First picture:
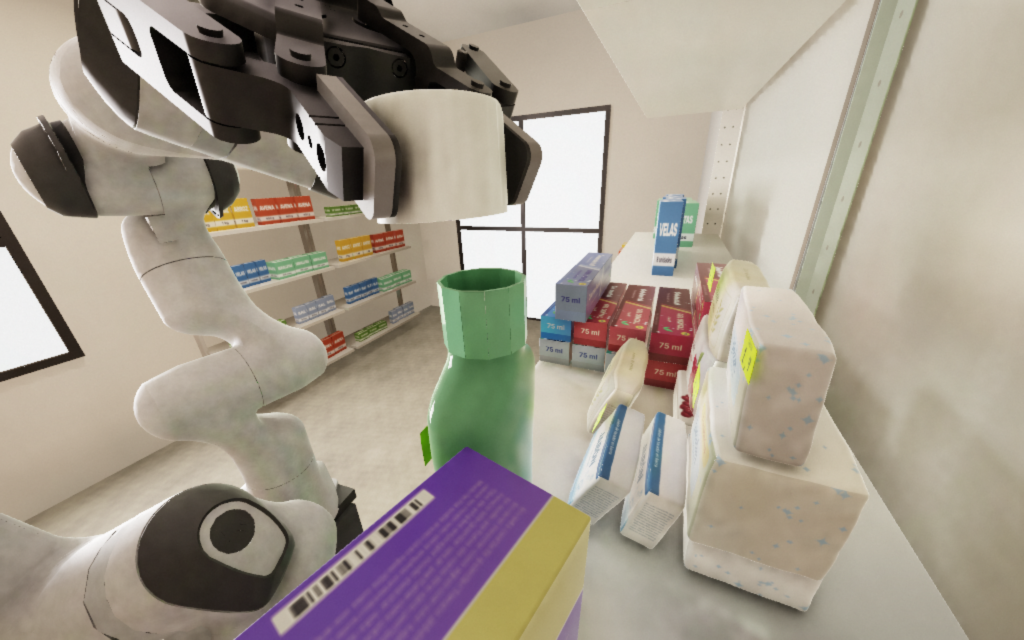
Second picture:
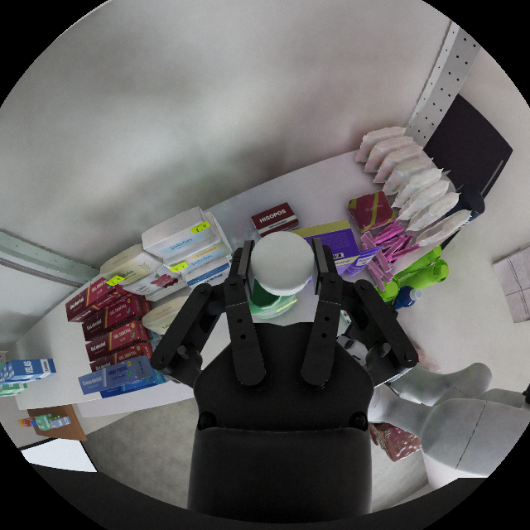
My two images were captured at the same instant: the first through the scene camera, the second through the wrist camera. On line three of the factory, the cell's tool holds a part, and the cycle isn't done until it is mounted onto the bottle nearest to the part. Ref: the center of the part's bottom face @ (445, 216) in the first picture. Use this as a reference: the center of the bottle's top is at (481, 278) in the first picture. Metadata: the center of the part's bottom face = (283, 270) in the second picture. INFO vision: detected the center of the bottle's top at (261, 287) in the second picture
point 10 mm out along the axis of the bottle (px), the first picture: (479, 254)
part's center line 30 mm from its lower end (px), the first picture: (431, 114)
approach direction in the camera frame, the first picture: [0.04, 0.92, 0.38]
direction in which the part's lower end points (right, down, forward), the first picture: [0.06, 0.93, 0.36]
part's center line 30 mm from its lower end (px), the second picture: (282, 261)
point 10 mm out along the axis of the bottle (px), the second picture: (260, 286)
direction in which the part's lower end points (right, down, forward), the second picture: [0.09, 0.21, 0.97]
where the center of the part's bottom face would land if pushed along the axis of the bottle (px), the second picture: (283, 276)
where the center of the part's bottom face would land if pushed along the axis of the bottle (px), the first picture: (453, 294)
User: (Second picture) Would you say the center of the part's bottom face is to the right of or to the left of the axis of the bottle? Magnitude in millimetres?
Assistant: right, 20.0 mm
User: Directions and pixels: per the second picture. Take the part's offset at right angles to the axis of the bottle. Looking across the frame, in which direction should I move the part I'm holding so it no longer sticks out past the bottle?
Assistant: To the left.
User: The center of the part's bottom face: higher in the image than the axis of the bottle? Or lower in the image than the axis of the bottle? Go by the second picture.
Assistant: higher
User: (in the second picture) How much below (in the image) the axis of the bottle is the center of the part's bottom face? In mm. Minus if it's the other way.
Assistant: -10.0
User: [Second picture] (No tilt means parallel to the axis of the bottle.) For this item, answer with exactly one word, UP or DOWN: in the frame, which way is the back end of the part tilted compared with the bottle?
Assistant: DOWN
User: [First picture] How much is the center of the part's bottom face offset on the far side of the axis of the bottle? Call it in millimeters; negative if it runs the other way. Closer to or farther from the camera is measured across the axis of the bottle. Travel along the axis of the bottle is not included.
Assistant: -19.2
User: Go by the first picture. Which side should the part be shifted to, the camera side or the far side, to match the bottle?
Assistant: The far side, 19.2 mm.
